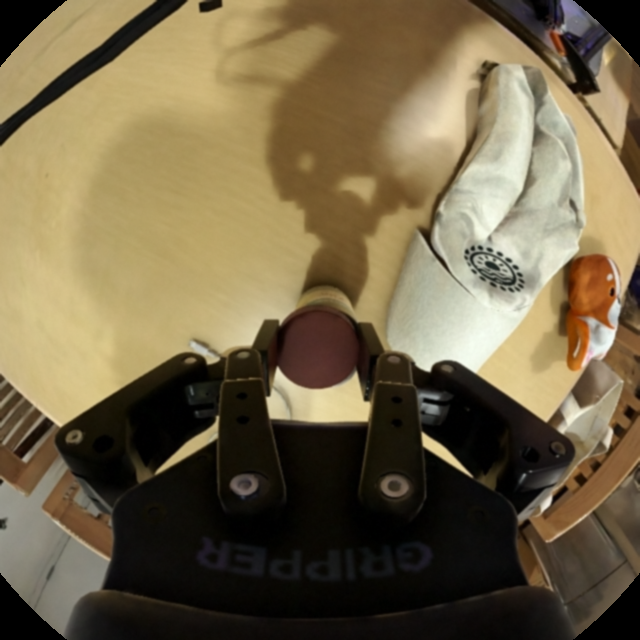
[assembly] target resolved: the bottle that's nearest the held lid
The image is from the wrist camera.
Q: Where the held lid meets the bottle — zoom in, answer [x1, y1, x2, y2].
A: [230, 250, 420, 440]
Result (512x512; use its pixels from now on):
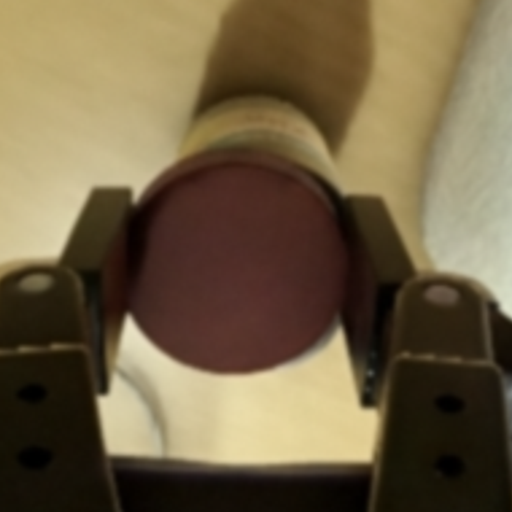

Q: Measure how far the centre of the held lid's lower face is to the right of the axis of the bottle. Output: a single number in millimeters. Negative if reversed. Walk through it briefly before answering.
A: Leading end at (233,253), bottle at (265,302)
Gap along the axis ≈ 9.7 mm
Pushed straight on, it lands at (232,233)
Its miss has a component of 28.1 px to the left
Scale that way ≈ 4.95 px/mm
Offset = 28.1 / 4.95 = 5.7 mm
So: -5.7

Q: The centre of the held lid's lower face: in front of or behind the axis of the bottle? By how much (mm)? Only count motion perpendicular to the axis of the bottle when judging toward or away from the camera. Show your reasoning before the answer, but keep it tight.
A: Leading end at (233,253), bottle at (265,302)
Gap along the axis ≈ 9.7 mm
Pushed straight on, it lands at (232,233)
Its miss has a component of 71.6 px toward the viewer
Scale that way ≈ 4.42 px/mm
Offset = 71.6 / 4.42 = 16.2 mm
So: in front, 16.2 mm
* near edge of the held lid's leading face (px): (225,147)
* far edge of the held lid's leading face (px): (240,349)
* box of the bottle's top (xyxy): [181, 225, 348, 372]
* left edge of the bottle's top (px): (180,307)
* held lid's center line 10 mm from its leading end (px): (233,275)
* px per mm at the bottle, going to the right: 4.8
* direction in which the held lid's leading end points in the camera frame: [-0.02, -0.30, 0.95]
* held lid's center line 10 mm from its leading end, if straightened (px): (233,278)
